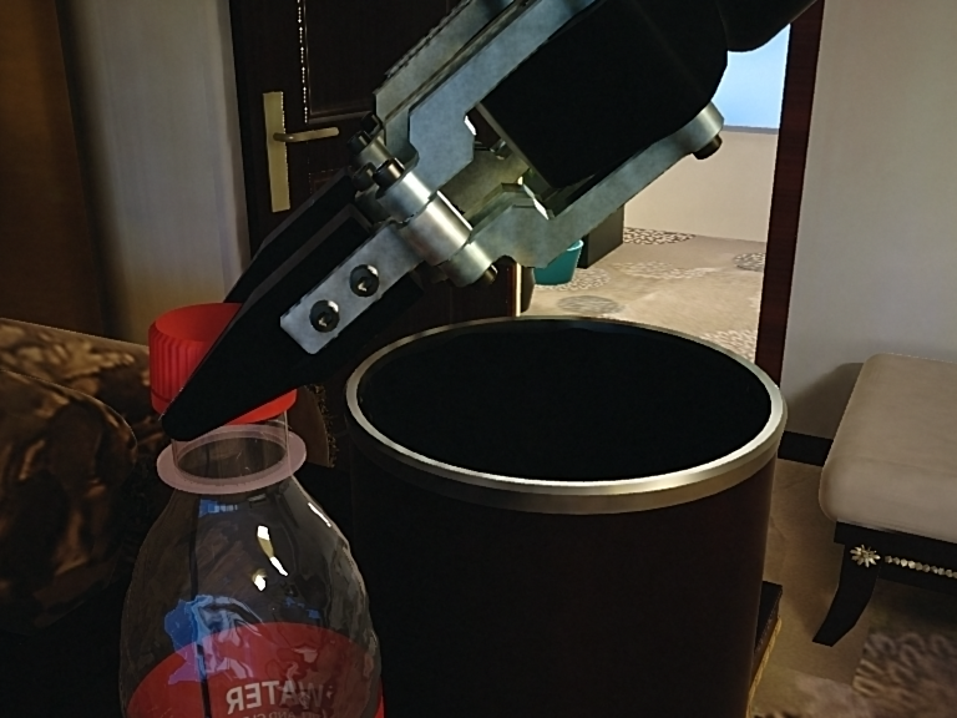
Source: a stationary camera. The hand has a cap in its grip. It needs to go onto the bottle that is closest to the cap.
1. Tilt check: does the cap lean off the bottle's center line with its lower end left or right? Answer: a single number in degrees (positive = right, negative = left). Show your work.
Lower end at (225, 397)
10 mm back along its center line: (223, 354)
If it were straight, that would be at (220, 354)
The difference has a component of 2.7 px right
At about 4.8 px/mm, that's 2.7 / 4.8 = 0.6 mm
Its back end leans asin(0.6 / 10) = 3° that way, so its lower end points left
Answer: -3
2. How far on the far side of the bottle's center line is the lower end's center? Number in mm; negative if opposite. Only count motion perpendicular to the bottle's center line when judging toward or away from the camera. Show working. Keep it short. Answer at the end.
Lower end at (225, 397), bottle at (232, 453)
Gap along the axis ≈ 13.3 mm
Pushed straight on, it lands at (230, 452)
Its miss has a component of 0.9 px away from the camera
Scale that way ≈ 1.95 px/mm
Offset = 0.9 / 1.95 = 0.5 mm
Answer: +0.5
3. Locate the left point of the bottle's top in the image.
(155, 462)
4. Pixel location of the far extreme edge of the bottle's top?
(229, 423)
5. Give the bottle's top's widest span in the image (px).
150 px
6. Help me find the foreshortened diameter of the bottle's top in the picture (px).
63 px
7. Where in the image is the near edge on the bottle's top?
(235, 486)
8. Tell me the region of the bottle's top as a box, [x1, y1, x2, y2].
[156, 422, 305, 487]
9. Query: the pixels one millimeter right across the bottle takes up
4.6
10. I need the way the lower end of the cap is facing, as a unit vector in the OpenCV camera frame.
[-0.05, 0.94, 0.34]
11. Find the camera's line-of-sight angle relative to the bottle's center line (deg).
64°
